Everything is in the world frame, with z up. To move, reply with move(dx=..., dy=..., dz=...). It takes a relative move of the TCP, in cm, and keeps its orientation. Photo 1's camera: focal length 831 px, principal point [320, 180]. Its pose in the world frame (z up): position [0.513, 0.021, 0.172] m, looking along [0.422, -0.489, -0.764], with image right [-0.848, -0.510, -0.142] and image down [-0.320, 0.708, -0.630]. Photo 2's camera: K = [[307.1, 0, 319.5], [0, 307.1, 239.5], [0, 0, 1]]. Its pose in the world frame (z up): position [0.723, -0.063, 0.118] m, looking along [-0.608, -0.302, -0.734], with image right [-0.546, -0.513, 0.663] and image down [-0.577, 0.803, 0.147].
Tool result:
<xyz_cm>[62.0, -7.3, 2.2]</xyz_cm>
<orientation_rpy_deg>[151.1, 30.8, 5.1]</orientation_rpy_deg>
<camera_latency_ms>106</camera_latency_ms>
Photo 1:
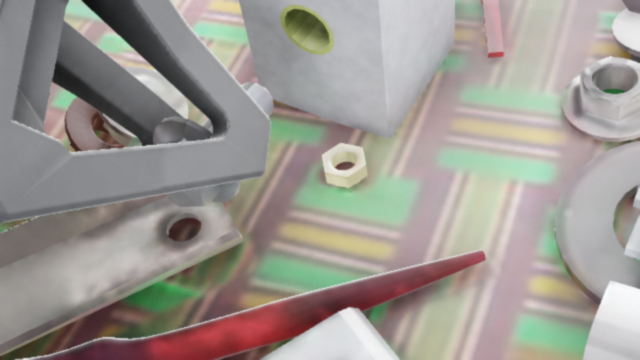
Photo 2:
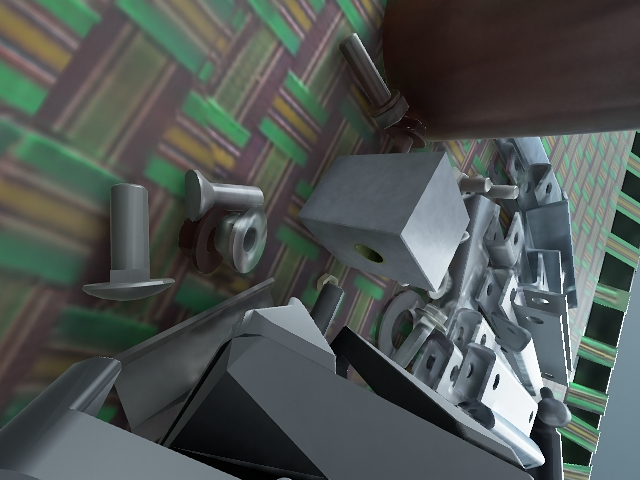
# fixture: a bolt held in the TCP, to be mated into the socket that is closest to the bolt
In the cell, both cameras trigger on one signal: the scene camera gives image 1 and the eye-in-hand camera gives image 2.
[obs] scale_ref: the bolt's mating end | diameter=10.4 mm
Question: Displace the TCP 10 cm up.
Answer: move(dx=0.0, dy=0.0, dz=10.0)
